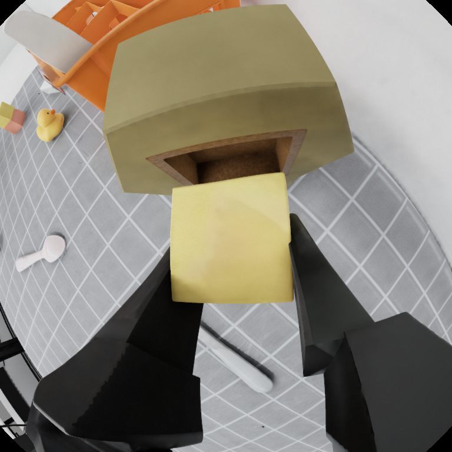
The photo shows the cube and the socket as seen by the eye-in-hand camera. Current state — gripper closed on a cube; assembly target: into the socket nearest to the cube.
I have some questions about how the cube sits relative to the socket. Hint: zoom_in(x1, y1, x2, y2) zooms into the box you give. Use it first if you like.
zoom_in(120, 80, 350, 310)
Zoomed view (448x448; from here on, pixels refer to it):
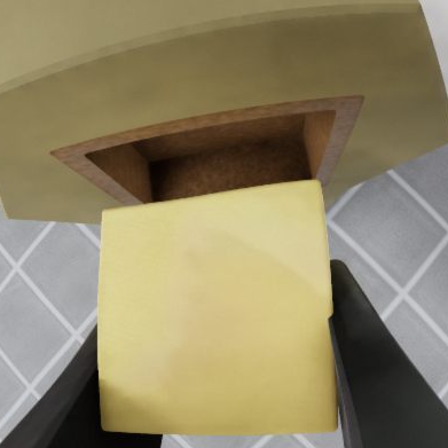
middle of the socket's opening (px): [224, 169]
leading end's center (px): [231, 227]
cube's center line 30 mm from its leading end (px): [238, 393]
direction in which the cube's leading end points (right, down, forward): [-0.03, -0.98, 0.20]
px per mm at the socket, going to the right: 5.2
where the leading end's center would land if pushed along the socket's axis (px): [221, 170]
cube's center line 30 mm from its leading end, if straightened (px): [255, 388]
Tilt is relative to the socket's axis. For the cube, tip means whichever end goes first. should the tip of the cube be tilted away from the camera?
no
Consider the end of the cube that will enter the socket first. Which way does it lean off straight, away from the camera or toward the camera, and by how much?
Away from the camera, 8°
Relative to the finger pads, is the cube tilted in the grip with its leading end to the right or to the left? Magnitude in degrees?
right, 6°
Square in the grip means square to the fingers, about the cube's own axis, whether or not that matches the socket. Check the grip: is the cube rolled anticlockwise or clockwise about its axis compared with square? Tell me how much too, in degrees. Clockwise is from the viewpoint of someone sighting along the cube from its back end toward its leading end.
0°
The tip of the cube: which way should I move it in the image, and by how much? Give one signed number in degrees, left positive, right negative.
6°
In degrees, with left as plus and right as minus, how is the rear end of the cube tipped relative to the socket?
+6°
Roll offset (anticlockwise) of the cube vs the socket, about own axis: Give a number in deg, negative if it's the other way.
7
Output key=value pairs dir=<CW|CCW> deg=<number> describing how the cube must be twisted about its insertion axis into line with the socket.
dir=CW deg=7
